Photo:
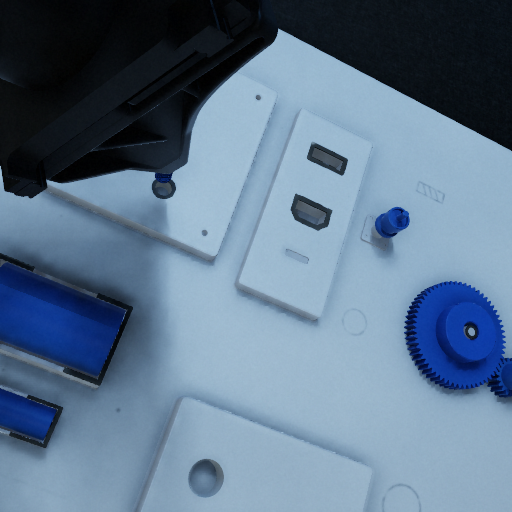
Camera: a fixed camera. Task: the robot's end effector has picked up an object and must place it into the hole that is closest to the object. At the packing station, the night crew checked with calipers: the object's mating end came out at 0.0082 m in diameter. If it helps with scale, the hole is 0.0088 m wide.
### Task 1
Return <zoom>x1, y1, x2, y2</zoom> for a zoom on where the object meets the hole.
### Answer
<zoom>100, 130, 200, 230</zoom>
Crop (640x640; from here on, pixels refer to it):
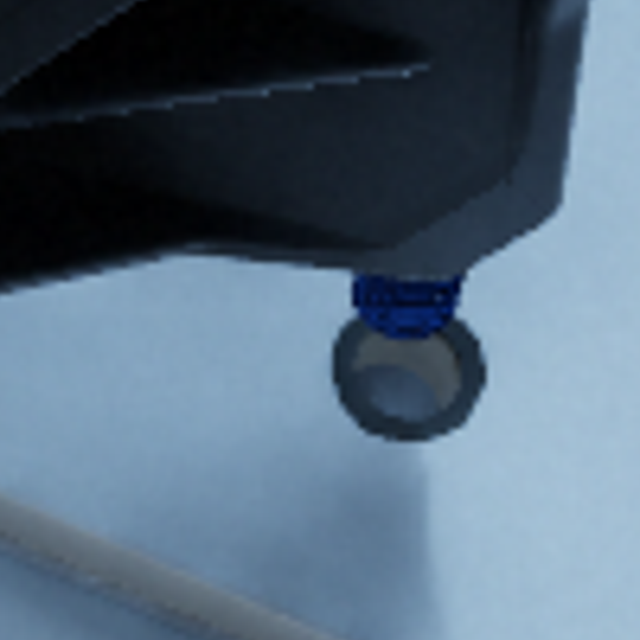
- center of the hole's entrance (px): (408, 369)
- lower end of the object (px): (404, 295)
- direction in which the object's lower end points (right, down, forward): [-0.25, 0.36, 0.90]
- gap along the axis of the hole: 19 mm
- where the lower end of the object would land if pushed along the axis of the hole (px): (366, 381)

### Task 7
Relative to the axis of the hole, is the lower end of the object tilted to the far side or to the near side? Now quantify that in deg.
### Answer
Can't tell exactly from this view: probably between 35° to the near side and 2° to the far side. I'd look again from closer, or from another side.

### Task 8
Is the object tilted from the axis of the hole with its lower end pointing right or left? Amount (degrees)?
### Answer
Can't tell exactly from this view: probably between 6° left and 32° right. A closer look or another angle would help.

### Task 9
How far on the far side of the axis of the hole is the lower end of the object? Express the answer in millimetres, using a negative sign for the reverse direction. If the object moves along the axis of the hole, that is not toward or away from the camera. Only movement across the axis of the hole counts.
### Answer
-3

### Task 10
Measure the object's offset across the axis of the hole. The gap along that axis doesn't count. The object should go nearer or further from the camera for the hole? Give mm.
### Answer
Further, 3 mm.
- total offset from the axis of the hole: 4 mm
